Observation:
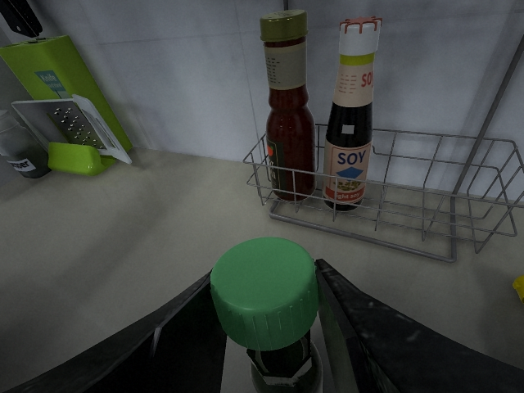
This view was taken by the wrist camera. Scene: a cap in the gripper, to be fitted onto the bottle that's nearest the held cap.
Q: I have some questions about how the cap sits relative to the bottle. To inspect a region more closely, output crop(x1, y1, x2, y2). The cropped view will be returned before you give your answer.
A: crop(160, 163, 390, 393)
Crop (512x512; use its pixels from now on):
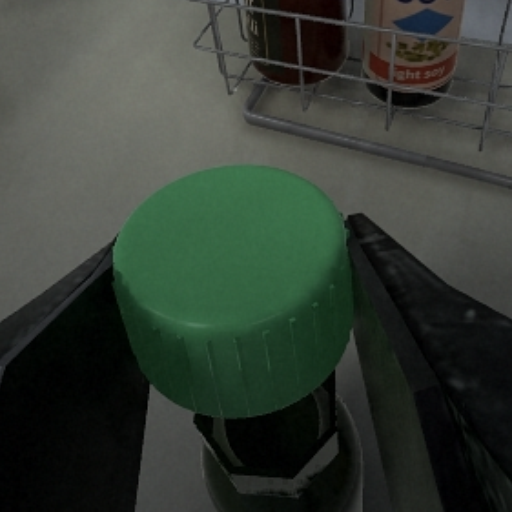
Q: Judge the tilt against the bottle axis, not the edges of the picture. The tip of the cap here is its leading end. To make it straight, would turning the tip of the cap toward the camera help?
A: No
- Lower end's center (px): x=241, y=312
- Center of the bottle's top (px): x=265, y=393
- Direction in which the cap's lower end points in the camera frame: [0.13, 0.89, 0.44]
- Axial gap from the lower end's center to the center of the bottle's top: 36.9 mm
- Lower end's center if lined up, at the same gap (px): x=243, y=312
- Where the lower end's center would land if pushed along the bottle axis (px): x=263, y=393
